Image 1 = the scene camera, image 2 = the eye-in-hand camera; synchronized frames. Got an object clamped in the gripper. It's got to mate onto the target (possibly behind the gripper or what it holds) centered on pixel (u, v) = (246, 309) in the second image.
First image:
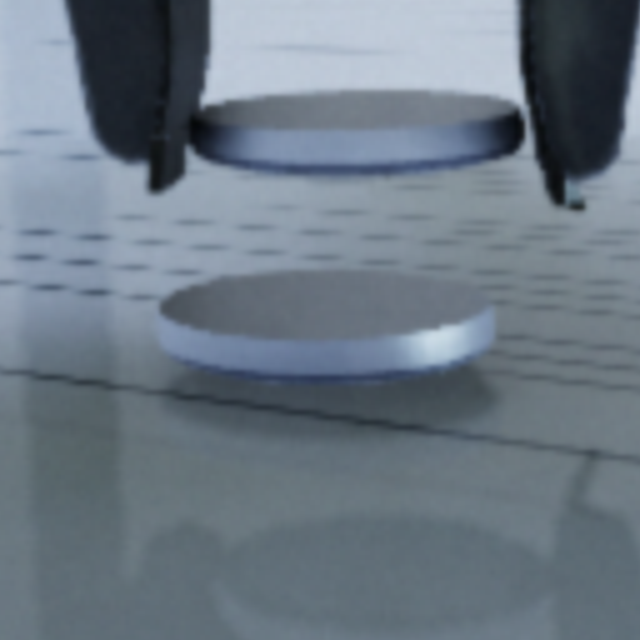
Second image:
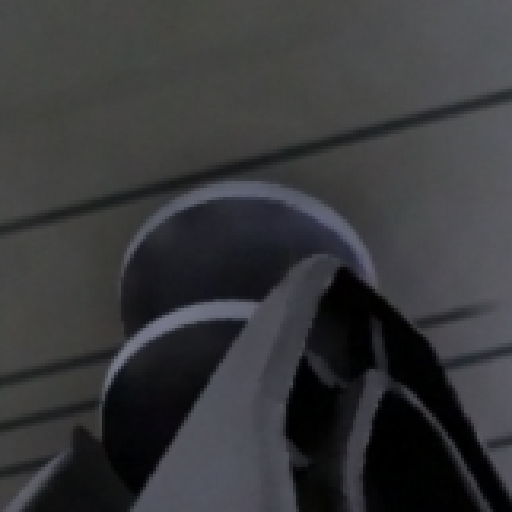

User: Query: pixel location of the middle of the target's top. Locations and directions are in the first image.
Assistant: (321, 301)

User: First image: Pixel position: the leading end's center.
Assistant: (355, 159)

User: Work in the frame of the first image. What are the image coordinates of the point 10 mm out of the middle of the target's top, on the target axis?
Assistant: (311, 137)

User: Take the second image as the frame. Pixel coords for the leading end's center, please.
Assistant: (237, 405)

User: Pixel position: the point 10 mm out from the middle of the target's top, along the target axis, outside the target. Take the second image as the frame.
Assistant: (240, 383)

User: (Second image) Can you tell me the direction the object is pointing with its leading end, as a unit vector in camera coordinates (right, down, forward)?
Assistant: [0.03, -0.59, 0.81]

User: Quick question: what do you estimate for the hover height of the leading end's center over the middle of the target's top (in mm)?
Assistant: 8

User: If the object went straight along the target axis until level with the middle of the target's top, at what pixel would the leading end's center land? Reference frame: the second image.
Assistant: (242, 343)

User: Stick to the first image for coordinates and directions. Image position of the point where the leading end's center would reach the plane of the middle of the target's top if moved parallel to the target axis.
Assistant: (363, 293)

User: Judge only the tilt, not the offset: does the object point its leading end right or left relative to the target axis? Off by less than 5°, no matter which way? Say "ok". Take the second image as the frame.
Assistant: ok

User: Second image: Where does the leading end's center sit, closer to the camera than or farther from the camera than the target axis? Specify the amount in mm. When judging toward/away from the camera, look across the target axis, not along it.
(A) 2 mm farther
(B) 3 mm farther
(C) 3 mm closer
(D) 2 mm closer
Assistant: B

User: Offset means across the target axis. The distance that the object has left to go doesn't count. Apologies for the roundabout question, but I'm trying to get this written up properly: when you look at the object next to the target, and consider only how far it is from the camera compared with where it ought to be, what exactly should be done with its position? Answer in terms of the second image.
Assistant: Move it closer to the camera
